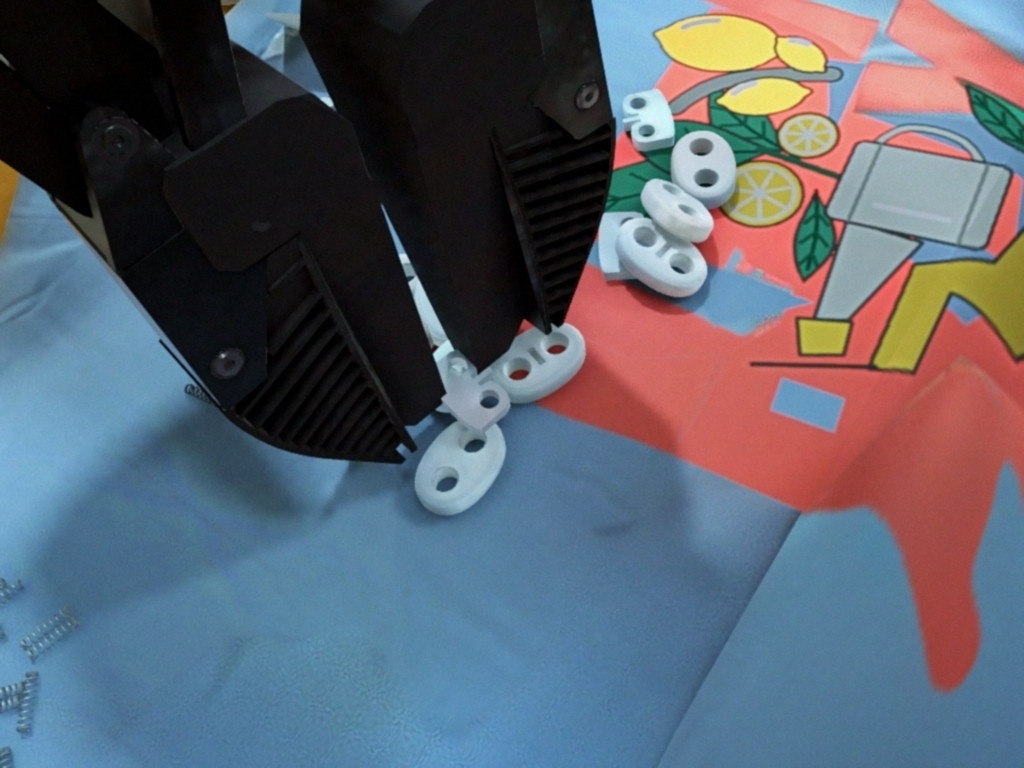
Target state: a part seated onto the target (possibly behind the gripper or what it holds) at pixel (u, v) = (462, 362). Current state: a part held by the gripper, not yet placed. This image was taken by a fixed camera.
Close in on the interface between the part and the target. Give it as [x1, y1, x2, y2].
[340, 240, 620, 520]
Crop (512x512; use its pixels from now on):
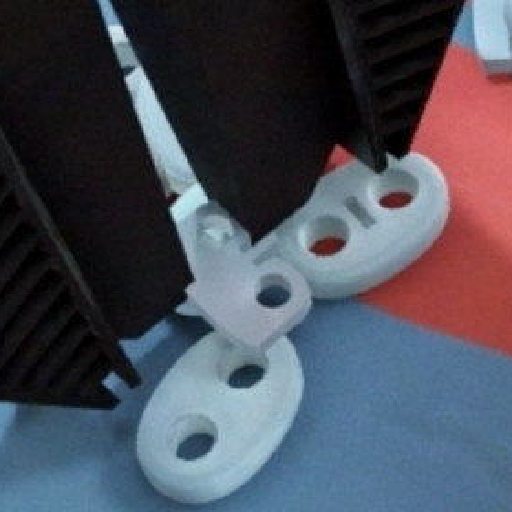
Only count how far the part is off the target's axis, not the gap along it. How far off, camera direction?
9.7 mm too close to the camera.
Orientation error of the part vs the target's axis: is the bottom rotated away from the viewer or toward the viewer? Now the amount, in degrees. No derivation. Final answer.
Away, 7°
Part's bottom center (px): (237, 279)
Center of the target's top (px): (224, 223)
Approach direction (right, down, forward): [0.13, 0.50, 0.85]
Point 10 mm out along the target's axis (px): (208, 178)
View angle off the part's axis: 25°
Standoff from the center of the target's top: 2.7 mm
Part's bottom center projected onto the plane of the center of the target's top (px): (241, 290)
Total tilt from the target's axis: 8°
